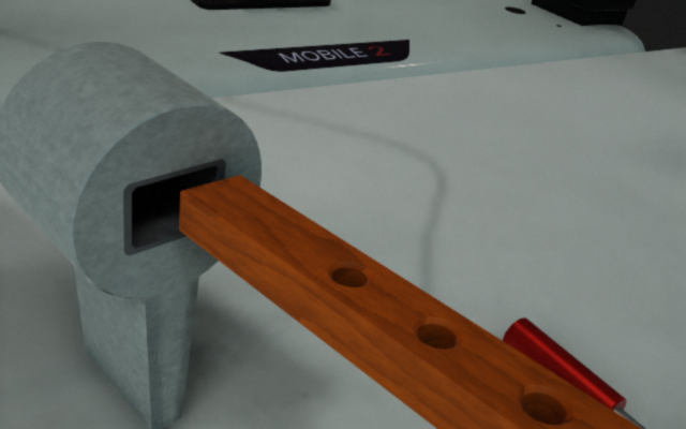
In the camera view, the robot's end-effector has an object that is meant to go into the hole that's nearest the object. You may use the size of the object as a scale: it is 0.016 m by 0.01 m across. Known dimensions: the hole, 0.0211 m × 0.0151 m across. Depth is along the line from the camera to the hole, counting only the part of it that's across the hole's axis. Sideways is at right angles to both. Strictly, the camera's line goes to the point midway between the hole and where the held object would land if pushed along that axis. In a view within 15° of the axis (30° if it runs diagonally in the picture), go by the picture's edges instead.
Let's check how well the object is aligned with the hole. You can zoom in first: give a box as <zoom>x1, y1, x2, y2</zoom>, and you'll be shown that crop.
<zoom>100, 10, 490, 400</zoom>
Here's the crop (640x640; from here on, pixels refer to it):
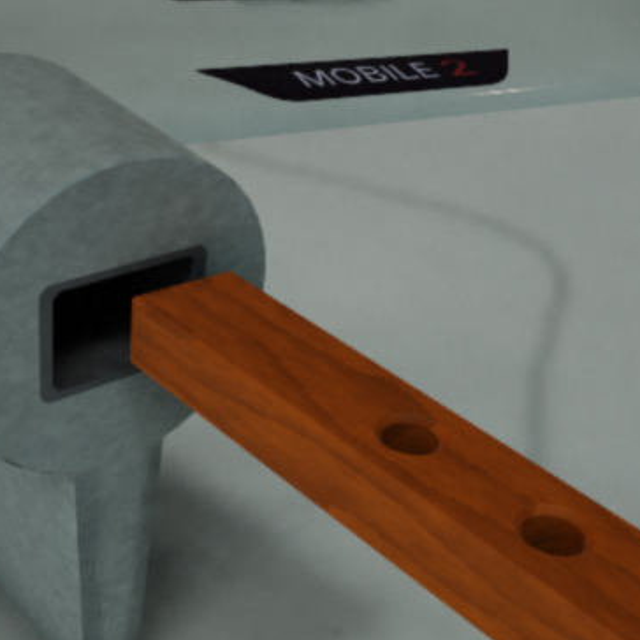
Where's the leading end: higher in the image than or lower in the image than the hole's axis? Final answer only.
higher
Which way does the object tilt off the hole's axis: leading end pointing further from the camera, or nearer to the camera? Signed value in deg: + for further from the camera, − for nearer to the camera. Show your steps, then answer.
If it were straight, the object would be seen about 47° from end-on
It's seen about 45° from end-on
Its rear end leans 47 - 45 = 2° nearer to the camera, so its leading end points further from the camera
So: 2
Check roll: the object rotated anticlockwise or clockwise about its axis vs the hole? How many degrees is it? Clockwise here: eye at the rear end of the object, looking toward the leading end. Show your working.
Across its leading end, its midline runs from (178, 347) to (181, 280)
Matched to the hole, that would run from (179, 347) to (181, 281)
So it's rolled about 2° clockwise
So: clockwise, 2°
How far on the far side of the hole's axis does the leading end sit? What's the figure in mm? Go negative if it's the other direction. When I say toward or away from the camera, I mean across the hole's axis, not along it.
2.9
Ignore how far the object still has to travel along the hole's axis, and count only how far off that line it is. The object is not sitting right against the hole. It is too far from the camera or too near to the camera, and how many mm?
Too far from the camera, by 2.9 mm.
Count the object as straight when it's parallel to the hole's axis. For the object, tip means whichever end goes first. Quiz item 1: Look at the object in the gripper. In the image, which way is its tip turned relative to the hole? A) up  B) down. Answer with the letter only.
B
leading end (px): (180, 314)
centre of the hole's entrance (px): (125, 322)
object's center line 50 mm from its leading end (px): (457, 507)
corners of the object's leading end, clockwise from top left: (128, 295), (231, 267), (226, 332), (127, 363)
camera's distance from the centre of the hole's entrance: 15.4 cm
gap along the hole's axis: 3.6 mm
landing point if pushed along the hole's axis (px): (164, 302)
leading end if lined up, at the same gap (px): (141, 336)
